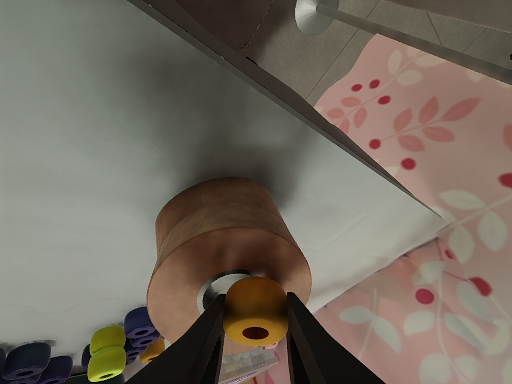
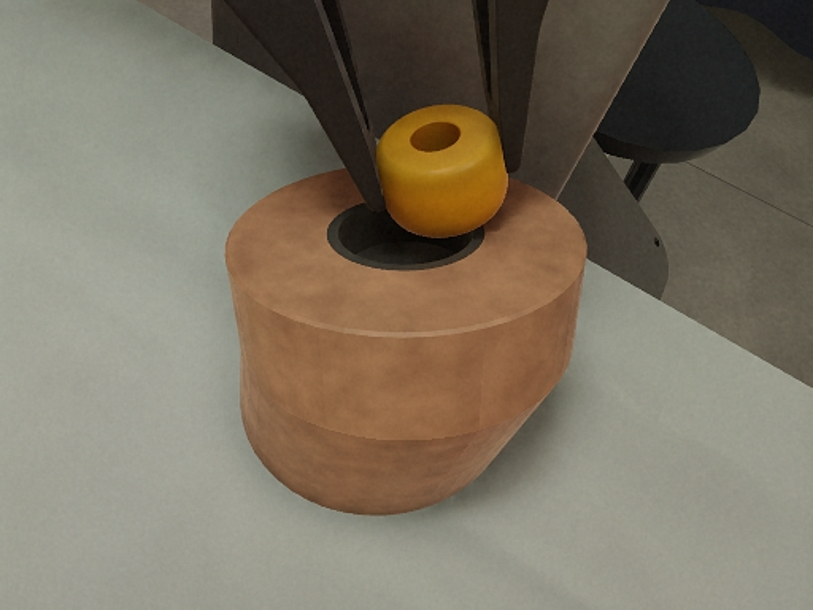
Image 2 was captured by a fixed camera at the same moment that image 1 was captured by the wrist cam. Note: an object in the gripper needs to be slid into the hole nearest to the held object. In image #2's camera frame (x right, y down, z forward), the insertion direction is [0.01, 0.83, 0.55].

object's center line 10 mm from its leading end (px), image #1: (255,312)
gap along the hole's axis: 3.4 mm
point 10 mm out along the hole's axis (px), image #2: (405,189)

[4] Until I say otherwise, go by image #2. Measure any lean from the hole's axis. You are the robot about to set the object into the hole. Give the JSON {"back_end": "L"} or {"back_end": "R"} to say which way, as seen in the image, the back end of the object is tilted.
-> {"back_end": "L"}
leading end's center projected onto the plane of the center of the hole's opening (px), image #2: (447,216)

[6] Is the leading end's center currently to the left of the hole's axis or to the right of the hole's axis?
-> right

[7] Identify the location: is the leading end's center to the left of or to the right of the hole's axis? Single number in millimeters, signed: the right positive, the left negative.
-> +9.5
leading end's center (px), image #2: (447,202)
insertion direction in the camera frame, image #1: [-0.18, -0.36, 0.92]
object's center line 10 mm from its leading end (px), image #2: (441,168)
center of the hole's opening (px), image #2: (405,230)

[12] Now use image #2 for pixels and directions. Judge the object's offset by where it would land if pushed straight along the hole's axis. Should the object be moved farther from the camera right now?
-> No
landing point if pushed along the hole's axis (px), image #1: (255,286)
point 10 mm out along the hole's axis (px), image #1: (236,316)

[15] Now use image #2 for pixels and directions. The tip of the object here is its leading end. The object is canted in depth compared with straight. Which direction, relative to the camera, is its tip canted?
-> Away from the camera

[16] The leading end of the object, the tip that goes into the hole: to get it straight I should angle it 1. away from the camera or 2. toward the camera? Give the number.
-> 2
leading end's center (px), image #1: (256,291)
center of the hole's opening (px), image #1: (234,299)
